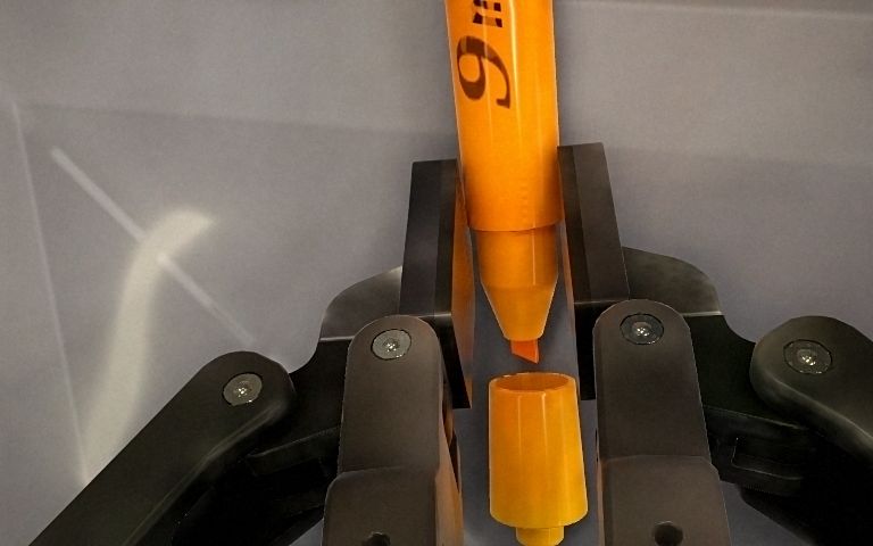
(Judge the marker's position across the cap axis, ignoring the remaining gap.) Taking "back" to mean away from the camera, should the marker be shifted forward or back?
back

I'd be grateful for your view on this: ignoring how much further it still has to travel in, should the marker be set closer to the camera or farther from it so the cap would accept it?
farther

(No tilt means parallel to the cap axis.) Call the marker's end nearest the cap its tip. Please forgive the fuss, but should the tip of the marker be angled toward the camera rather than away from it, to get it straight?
Yes
